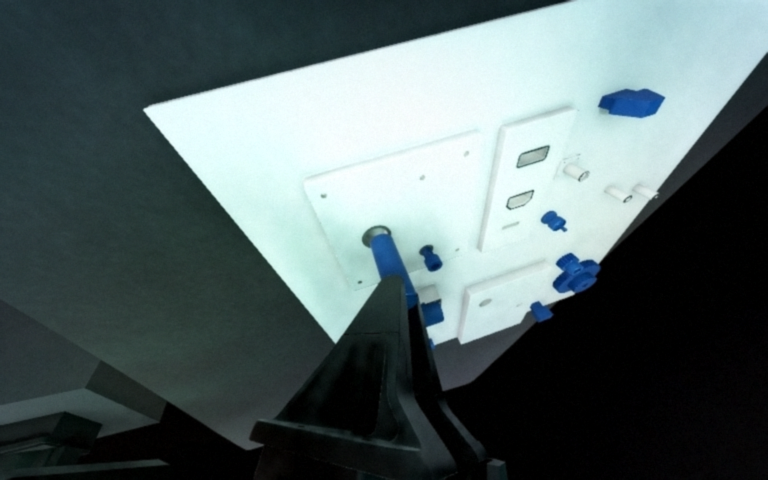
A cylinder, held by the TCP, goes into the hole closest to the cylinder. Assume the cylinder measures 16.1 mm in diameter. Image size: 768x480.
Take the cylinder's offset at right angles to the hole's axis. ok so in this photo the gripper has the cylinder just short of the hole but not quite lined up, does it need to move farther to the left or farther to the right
farther to the left
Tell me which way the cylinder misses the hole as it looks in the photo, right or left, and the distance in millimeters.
Right, 1.9 millimeters
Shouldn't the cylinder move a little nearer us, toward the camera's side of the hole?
No
